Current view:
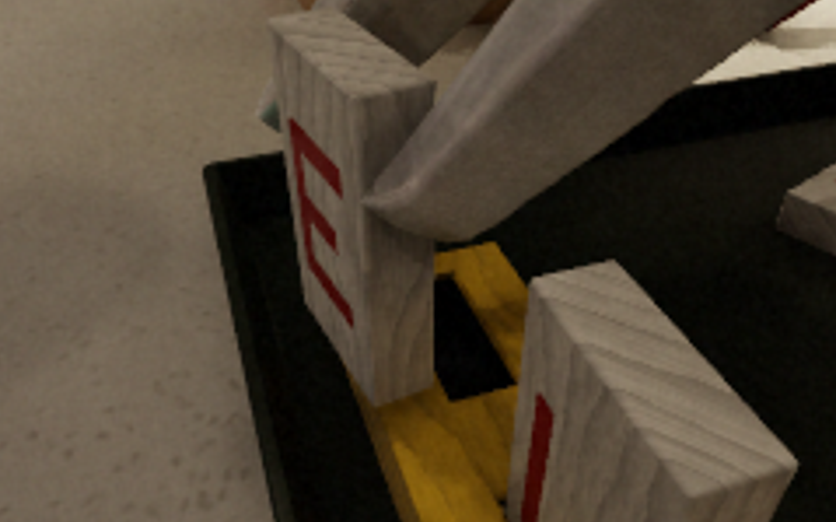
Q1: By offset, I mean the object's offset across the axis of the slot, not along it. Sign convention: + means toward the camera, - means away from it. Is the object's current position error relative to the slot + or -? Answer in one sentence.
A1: The error is +.
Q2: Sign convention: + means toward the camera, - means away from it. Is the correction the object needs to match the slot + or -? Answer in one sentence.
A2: The correction is -.
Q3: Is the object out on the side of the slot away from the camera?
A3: No
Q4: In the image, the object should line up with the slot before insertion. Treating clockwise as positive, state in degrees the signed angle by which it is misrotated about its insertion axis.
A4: -9°
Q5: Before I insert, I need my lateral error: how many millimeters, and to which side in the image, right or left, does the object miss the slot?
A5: 17.0 mm, left
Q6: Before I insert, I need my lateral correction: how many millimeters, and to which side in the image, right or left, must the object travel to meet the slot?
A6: 17.0 mm, right
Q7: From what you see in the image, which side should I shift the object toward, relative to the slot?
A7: The right
